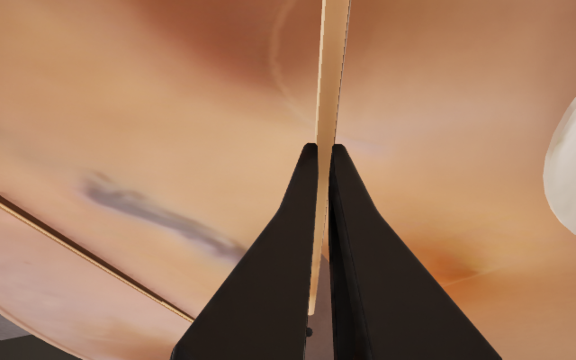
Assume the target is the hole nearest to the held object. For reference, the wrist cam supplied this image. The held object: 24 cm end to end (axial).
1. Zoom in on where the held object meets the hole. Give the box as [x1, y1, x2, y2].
[270, 260, 370, 360]
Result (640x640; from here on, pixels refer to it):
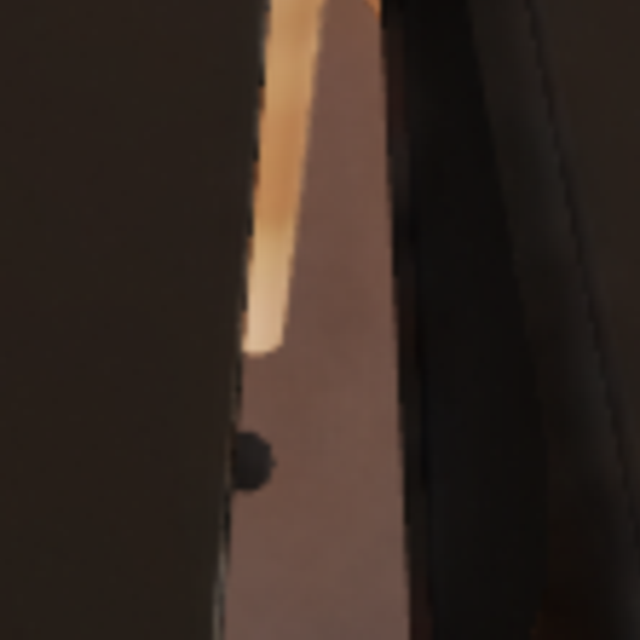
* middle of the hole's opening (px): (242, 461)
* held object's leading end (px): (258, 327)
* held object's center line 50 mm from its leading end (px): (283, 33)
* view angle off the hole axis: 21°
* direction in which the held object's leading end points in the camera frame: [0.01, 0.56, 0.83]
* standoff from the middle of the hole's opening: 25.0 mm
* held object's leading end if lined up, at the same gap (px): (257, 332)
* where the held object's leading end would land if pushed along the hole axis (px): (243, 457)

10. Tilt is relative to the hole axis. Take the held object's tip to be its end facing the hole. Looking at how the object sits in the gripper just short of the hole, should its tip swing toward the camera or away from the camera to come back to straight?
Its tip should swing 3° toward the camera.

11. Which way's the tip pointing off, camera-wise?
Away from the camera.
